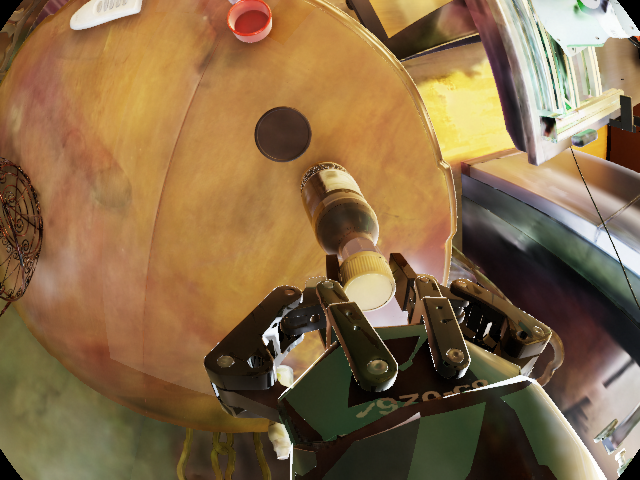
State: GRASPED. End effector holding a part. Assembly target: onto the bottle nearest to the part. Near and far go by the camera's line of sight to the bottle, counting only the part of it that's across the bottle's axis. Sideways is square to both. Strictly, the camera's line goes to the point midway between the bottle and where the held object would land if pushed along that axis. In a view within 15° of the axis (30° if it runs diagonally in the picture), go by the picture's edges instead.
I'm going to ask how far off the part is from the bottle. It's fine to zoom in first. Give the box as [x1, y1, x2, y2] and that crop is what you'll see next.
[300, 200, 400, 300]
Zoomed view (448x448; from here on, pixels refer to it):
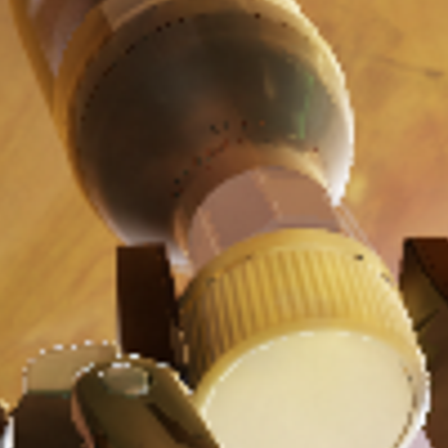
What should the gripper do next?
Tilt the part's tail end 7 deg right, pivoting on its leading end. Shift the part 3 mm right and 2 mm away from the camera. Then guide it straight on.
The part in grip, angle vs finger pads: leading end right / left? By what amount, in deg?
0 deg
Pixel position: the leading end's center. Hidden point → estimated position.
(286, 327)
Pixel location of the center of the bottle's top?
(295, 293)
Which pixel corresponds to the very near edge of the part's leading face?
(242, 239)
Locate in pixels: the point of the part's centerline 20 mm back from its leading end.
(310, 421)
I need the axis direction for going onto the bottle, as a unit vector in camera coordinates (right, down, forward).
[-0.12, -0.45, 0.88]
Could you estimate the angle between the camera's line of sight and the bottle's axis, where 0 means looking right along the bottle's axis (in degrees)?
37 deg
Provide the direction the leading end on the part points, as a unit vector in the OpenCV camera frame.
[-0.02, -0.51, 0.86]
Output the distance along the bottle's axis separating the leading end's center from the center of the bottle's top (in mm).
9 mm
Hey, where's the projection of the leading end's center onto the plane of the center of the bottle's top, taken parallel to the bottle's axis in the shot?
(270, 293)
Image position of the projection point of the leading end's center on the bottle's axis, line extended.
(312, 327)
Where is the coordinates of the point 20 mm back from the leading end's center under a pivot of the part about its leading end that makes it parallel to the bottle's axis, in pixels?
(326, 413)
